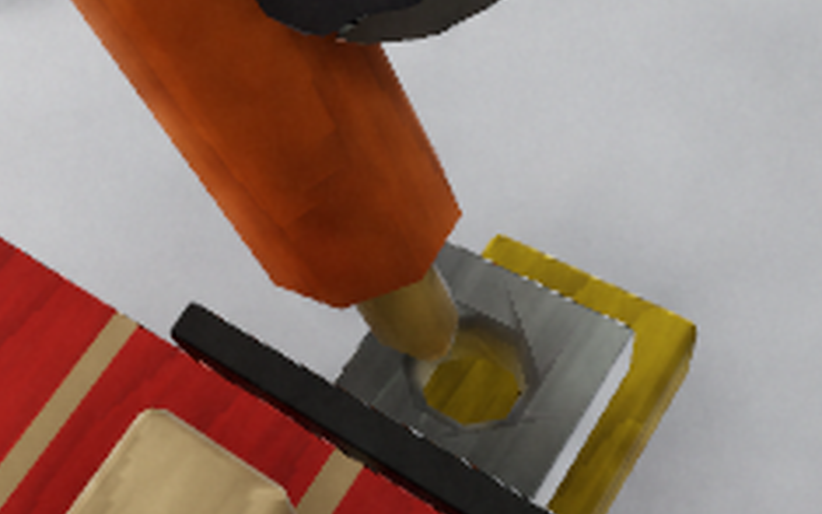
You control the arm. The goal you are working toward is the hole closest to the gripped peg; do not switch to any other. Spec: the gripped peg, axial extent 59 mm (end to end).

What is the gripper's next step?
Swing the gripped peg's upper end 13° to the right and 9° toward the viewer, pivoting on its lower end. Move the gripped peg 2.5 mm to the right and 1.7 mm toward the viewer. Then slide it straight in.
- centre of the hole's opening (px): (469, 370)
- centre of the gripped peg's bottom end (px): (431, 344)
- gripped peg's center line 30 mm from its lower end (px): (274, 87)
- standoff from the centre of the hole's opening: 1.2 mm
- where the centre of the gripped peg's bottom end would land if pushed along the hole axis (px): (432, 350)
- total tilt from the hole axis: 16°
